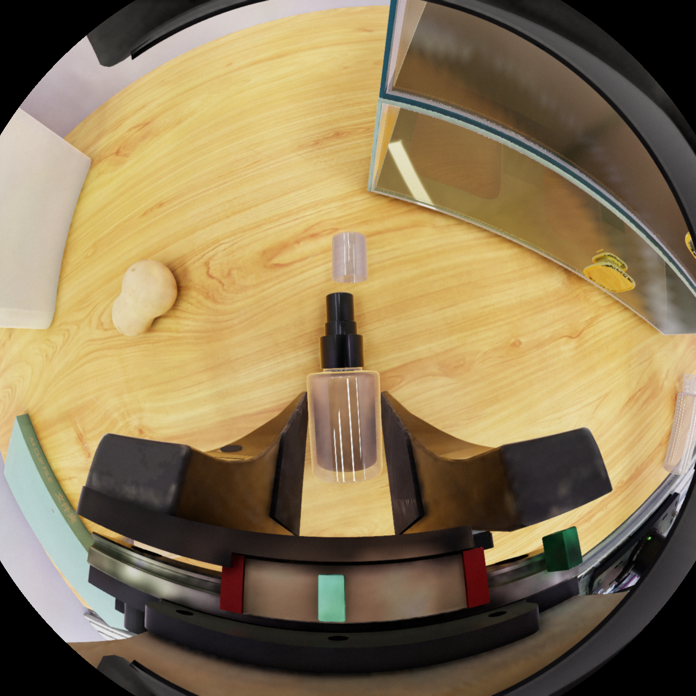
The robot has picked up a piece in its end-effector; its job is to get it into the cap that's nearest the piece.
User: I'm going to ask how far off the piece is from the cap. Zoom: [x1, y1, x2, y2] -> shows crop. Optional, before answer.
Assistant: [270, 230, 420, 380]
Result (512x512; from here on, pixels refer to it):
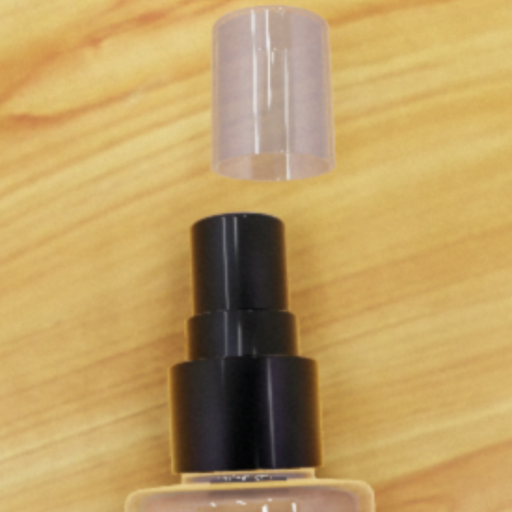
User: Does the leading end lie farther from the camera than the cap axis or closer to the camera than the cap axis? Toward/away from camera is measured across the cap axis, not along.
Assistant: Closer
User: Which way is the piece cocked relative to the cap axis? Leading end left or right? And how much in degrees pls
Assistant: 1° left
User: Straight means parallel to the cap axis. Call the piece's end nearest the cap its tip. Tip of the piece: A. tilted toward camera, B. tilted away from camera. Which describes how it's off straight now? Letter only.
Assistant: B
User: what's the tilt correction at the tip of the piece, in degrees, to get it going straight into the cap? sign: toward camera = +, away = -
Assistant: +5°
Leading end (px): (237, 223)
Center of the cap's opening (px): (272, 167)
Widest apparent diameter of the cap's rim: 114 px
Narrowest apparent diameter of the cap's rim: 26 px
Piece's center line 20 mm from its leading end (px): (242, 353)
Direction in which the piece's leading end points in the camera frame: [-0.04, -1.00, 0.07]
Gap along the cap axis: 9.1 mm
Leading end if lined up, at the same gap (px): (274, 225)
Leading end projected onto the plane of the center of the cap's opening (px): (236, 165)
